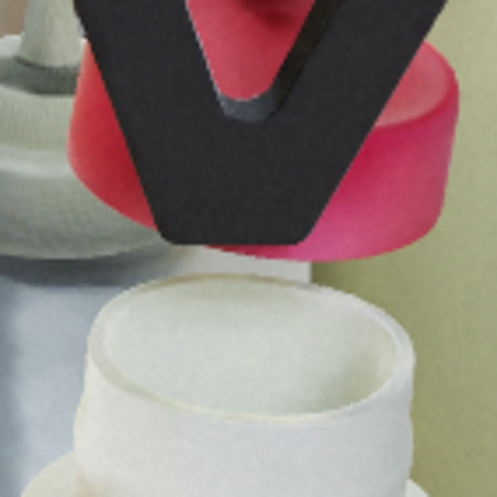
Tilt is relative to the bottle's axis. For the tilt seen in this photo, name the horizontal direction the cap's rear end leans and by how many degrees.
Right, 5°

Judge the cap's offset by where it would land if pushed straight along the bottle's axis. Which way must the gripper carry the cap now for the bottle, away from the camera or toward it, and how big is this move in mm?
Toward the camera, 13.9 mm.

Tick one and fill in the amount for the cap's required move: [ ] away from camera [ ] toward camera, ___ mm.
Toward camera, 13.9 mm

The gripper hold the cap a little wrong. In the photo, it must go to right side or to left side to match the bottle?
Right side
